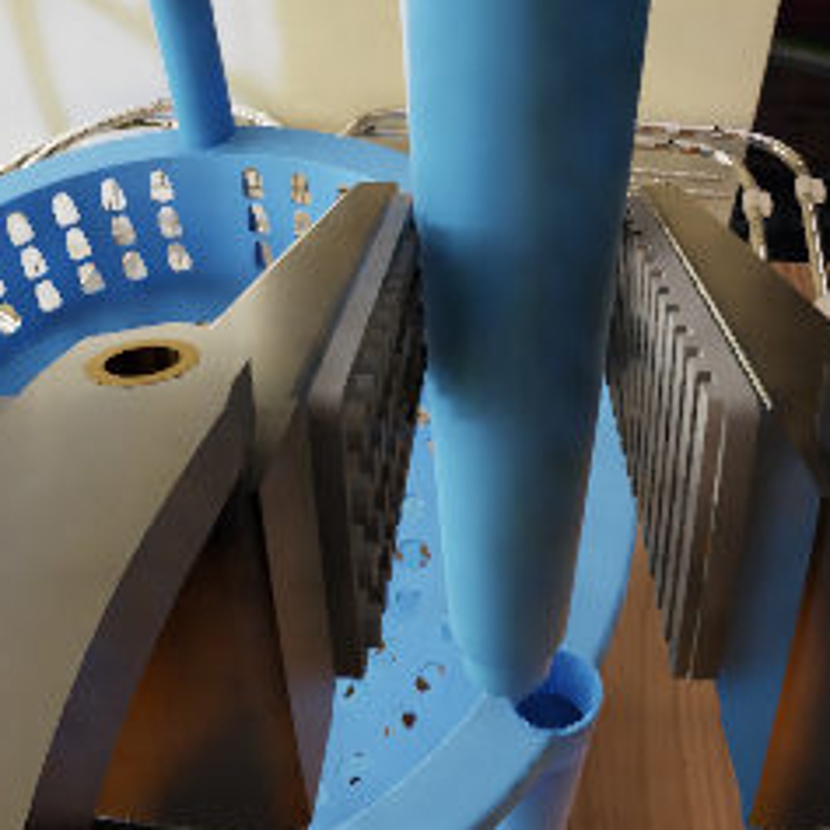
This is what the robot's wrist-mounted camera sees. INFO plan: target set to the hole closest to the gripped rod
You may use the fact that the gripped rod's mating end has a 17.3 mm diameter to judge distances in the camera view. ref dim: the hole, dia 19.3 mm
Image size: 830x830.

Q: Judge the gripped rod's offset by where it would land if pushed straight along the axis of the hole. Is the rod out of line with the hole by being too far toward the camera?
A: Yes
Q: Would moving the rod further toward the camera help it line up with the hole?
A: No
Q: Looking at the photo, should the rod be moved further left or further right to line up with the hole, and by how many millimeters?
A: Further right, 10 mm
